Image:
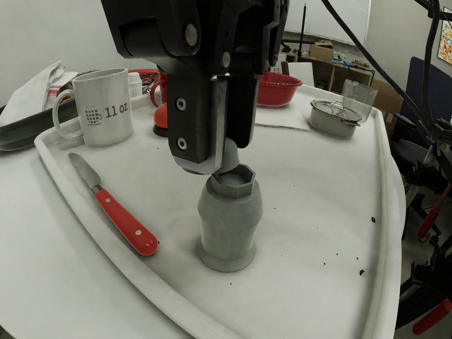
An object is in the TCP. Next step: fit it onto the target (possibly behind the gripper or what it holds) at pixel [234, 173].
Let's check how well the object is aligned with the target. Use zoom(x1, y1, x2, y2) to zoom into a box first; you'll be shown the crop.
zoom(130, 80, 270, 220)
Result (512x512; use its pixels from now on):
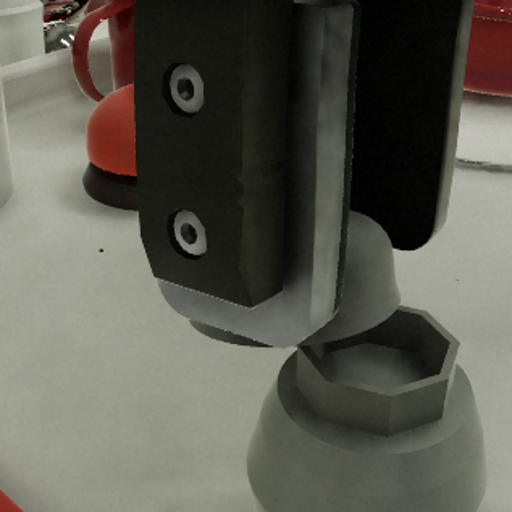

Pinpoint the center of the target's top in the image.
(379, 343)

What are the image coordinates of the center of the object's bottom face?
(293, 300)

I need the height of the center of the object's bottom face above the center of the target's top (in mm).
7.3 mm

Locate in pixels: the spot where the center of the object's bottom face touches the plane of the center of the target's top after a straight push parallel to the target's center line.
(292, 342)

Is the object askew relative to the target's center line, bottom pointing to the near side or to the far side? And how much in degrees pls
Near side, 10 degrees

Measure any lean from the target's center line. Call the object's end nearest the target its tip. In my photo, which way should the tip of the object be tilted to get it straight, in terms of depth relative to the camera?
Away from the camera

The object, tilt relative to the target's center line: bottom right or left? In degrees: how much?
Right, 7 degrees

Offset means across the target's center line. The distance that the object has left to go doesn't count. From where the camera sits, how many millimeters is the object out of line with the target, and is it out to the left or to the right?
12.6 mm, to the left

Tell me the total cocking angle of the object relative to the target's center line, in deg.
12 degrees
